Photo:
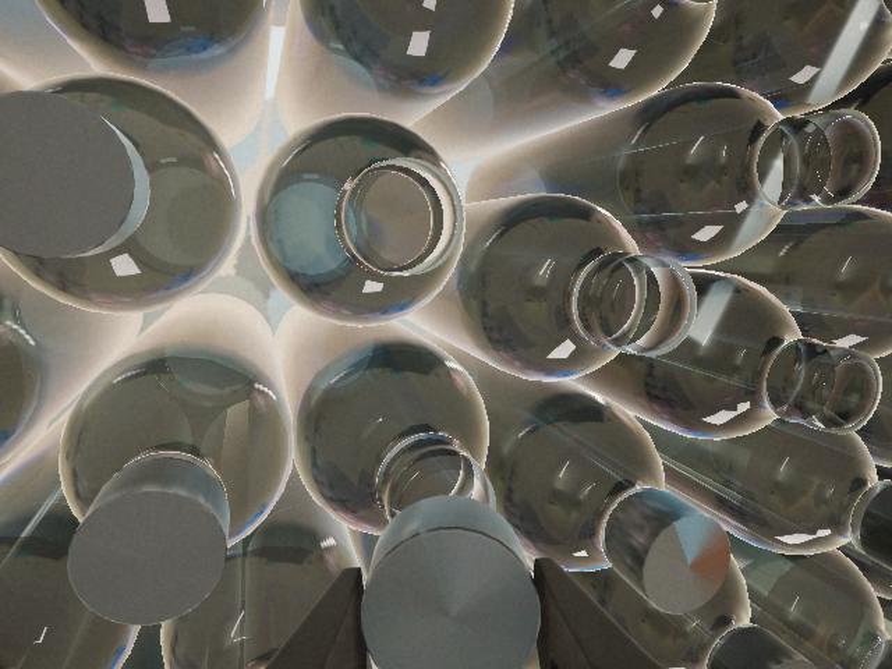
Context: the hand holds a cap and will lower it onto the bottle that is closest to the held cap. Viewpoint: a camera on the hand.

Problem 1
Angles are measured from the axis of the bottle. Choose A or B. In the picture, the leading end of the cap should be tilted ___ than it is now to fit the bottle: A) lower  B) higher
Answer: B
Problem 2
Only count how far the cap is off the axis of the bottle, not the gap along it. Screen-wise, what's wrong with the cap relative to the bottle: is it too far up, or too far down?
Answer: It's too far up on the screen.
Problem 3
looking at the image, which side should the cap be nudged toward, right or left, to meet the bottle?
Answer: right
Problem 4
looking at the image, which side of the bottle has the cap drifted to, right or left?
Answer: left
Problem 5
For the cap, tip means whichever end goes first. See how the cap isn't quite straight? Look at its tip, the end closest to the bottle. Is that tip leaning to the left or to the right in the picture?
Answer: Right
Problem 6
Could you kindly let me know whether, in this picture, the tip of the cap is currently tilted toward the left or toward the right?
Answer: The tip is tilted toward the right.
